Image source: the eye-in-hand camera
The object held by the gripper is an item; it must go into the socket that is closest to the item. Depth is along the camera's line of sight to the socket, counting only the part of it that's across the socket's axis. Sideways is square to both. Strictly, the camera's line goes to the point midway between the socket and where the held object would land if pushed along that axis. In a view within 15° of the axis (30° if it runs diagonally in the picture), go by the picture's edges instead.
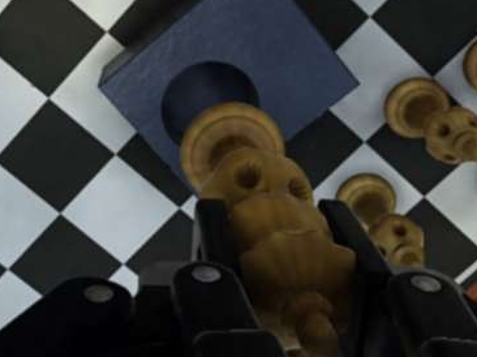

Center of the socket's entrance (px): (210, 109)
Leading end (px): (231, 150)
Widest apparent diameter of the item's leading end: 103 px
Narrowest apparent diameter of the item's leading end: 96 px
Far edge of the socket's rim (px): (226, 153)
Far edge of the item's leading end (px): (247, 195)
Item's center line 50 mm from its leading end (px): (252, 205)
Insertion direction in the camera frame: [0.02, -0.28, 0.96]
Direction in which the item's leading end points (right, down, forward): [0.03, -0.26, 0.96]
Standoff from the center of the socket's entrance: 33.3 mm
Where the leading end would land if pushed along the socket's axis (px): (220, 123)
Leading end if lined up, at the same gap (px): (219, 135)

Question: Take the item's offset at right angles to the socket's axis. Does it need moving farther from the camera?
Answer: No.

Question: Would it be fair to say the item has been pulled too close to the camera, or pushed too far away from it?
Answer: pushed

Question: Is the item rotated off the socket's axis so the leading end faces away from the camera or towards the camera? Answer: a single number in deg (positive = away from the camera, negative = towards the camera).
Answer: 1

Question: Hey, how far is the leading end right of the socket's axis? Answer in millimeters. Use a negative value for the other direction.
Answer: 1.9
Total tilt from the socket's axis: 1 deg
